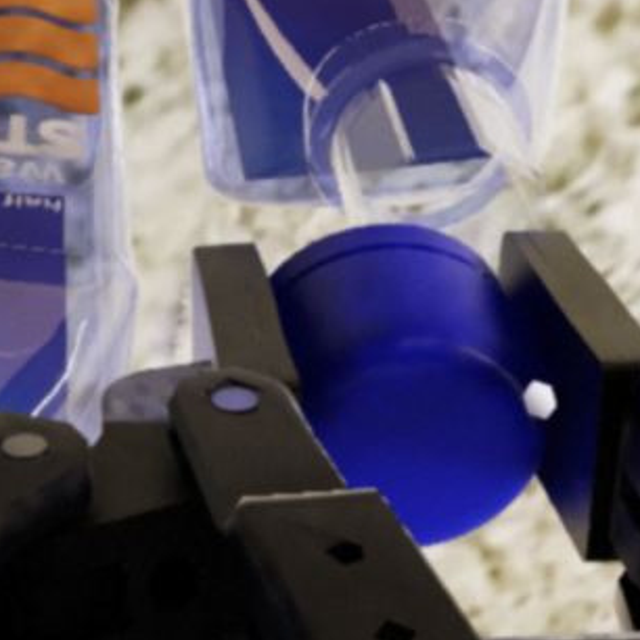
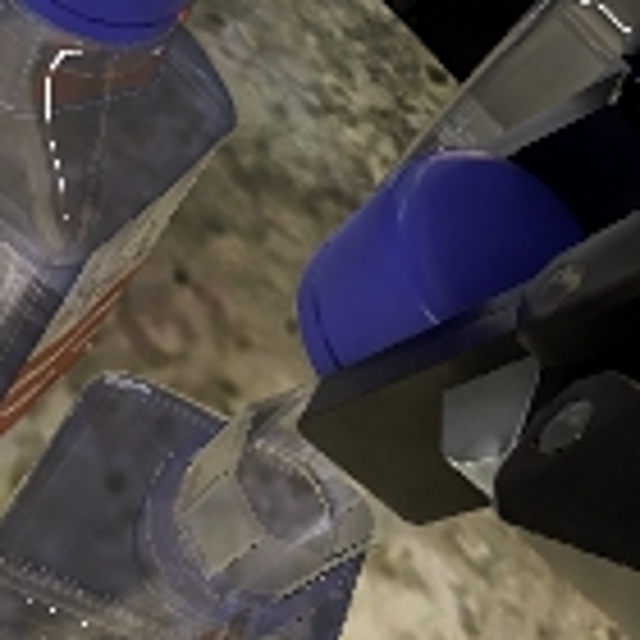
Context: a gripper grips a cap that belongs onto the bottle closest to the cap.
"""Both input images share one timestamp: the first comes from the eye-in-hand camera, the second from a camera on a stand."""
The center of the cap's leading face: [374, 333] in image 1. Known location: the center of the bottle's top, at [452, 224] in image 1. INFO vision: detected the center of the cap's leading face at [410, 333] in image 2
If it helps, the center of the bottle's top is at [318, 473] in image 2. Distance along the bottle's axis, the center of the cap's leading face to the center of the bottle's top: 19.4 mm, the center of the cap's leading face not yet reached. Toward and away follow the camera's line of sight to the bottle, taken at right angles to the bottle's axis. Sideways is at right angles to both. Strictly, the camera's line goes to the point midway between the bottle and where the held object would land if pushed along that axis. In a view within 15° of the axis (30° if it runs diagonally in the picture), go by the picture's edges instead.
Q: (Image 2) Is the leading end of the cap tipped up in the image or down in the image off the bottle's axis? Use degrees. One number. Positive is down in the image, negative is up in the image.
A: -2
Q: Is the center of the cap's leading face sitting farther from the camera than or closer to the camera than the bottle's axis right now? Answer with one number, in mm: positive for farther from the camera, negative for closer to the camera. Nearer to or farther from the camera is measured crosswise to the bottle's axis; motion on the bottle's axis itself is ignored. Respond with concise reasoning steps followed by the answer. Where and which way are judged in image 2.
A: Image 2: leading end at [410, 333], bottle at [318, 473]
Image 1: leading end at [374, 333], bottle at [452, 224]
Let g be the gap along the axis, d the offset away from image 2's camera, and s the offset downward in image 2
s ≈ -6.6 mm
In image 2 it looks 20.1 mm out along the axis: 0.52 g + 0.85 d + 0.04 s = 20.1
In image 1 it looks 8.9 mm out along the axis: 0.61 g - 0.55 d - 0.57 s = 8.9
Solving: g = 19.4 mm, d = 12.1 mm
=> +12.1
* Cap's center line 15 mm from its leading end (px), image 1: [397, 415]
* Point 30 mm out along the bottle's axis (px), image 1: [511, 374]
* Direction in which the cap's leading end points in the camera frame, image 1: [-0.04, -0.55, 0.83]
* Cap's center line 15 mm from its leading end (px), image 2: [474, 281]
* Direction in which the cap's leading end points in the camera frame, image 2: [-0.61, 0.39, 0.69]
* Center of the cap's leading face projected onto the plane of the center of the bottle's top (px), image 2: [344, 390]
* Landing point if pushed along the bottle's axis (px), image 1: [348, 240]
